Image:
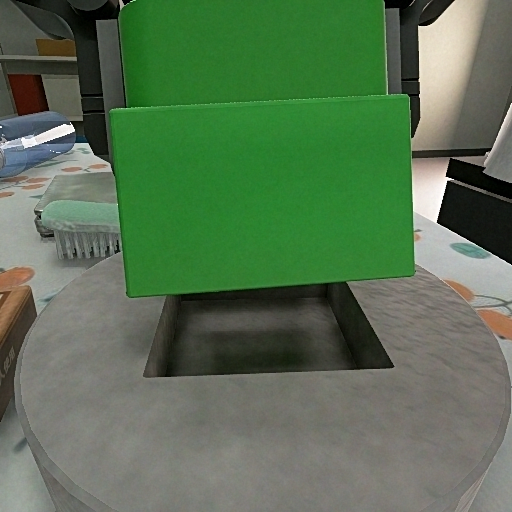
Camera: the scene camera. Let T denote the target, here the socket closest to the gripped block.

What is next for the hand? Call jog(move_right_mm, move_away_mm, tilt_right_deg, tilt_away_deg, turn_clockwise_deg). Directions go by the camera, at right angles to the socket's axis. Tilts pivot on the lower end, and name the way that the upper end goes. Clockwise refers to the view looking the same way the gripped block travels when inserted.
jog(-0.3, 6.2, 5, -22, 0)
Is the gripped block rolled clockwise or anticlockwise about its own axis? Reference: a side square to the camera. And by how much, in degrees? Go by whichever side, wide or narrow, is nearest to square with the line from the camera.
anticlockwise, 4°
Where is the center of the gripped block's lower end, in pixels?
[263, 269]
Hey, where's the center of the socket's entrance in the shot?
[261, 300]
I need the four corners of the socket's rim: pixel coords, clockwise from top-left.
[177, 258], [331, 255], [395, 368], [142, 377]
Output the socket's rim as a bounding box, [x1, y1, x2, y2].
[142, 255, 395, 377]
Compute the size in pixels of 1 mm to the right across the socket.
3.0
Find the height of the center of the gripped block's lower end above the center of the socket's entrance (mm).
15 mm
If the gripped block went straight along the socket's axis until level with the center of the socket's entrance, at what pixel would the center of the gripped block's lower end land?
[262, 311]
